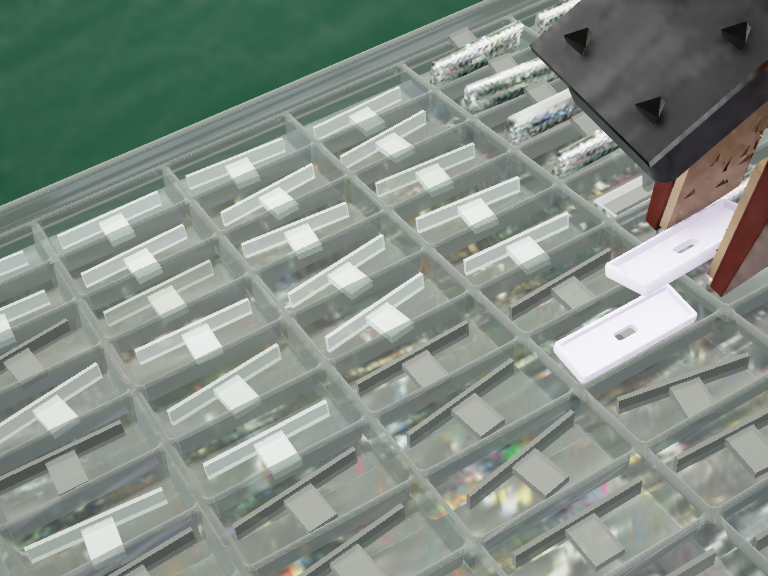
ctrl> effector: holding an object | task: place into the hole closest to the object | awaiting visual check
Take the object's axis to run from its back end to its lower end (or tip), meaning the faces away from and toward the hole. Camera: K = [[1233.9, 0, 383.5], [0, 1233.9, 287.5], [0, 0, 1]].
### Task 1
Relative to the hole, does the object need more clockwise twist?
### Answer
Yes.
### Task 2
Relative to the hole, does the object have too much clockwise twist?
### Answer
No.
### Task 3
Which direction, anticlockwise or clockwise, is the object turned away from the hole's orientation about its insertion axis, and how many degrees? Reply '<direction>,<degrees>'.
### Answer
anticlockwise,7
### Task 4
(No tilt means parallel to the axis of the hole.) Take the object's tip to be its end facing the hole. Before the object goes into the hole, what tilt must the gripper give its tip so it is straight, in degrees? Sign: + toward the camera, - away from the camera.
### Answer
-7°
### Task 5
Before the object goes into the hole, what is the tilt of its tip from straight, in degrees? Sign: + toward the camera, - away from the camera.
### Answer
+7°
